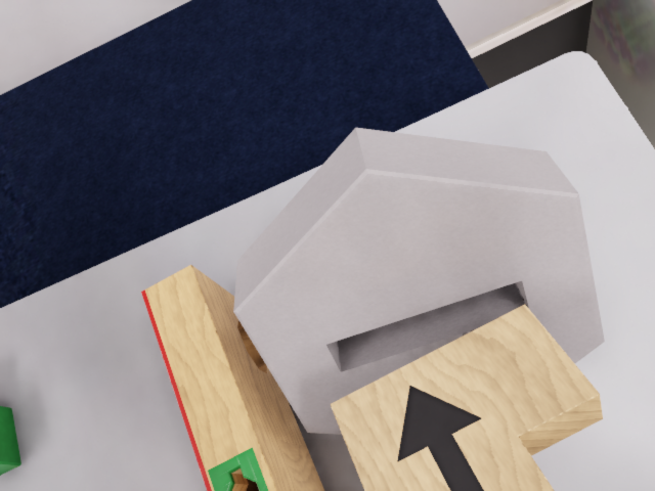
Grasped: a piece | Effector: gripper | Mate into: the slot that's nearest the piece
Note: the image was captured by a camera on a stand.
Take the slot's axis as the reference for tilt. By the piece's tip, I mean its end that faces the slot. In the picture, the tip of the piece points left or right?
left
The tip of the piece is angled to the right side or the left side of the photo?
It is angled to the left side.
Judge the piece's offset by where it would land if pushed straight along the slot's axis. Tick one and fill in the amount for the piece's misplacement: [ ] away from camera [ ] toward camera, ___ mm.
Toward camera, 4.5 mm
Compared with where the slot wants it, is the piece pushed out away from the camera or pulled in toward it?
Pulled in
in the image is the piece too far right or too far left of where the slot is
too far left
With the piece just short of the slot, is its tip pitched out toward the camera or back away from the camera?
Out toward the camera
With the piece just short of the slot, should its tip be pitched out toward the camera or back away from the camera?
Back away from the camera
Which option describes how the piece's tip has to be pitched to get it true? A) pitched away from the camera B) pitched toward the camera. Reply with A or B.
A
